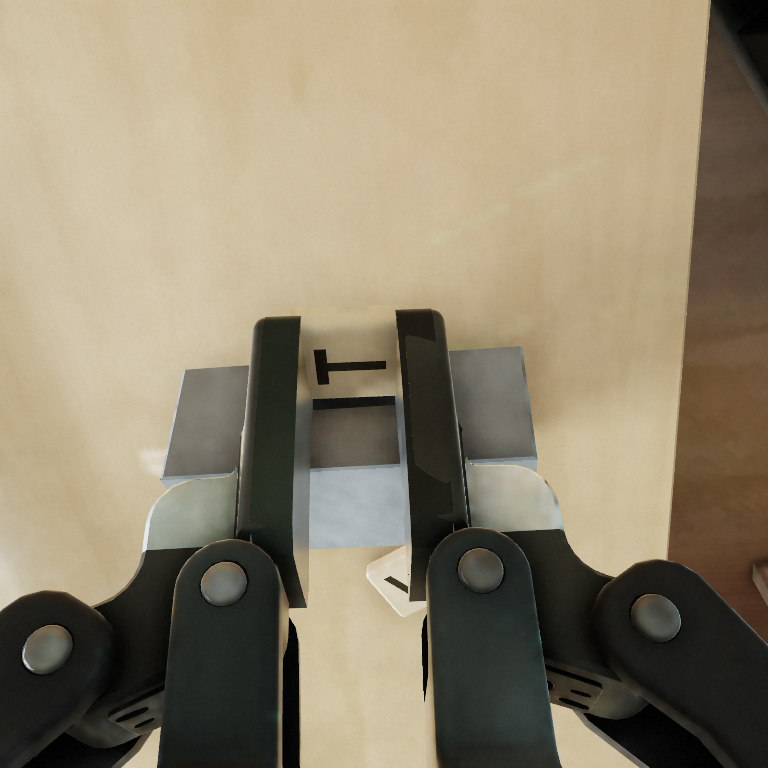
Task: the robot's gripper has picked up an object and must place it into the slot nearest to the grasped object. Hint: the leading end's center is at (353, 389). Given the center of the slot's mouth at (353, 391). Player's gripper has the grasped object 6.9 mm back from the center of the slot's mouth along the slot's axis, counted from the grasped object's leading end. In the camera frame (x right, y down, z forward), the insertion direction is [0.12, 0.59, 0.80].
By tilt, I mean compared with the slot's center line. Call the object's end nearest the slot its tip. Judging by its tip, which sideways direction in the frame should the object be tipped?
Right
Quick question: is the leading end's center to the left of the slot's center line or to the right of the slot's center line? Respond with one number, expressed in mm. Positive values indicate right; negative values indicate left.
0.0
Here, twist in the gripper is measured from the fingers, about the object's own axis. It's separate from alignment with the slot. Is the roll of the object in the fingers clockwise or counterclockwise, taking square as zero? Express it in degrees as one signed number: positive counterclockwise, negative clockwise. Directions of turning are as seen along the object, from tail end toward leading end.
0
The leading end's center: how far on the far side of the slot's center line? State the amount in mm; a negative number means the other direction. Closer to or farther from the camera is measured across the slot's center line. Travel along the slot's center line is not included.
-4.7
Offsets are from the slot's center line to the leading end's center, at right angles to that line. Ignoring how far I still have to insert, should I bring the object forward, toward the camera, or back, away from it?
I should bring it back.
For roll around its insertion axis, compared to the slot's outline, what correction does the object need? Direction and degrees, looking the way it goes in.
Clockwise 3°
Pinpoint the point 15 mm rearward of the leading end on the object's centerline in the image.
(349, 332)
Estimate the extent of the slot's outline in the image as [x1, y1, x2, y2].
[293, 372, 412, 411]
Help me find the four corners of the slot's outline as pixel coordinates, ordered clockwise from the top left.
(296, 380), (412, 372), (412, 403), (293, 411)
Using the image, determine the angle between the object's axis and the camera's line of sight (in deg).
37 deg
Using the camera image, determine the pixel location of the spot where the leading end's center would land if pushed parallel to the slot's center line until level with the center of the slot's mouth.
(358, 412)
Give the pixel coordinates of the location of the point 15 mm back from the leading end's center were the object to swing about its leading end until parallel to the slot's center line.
(338, 333)
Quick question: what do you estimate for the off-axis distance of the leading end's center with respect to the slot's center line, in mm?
4.7 mm
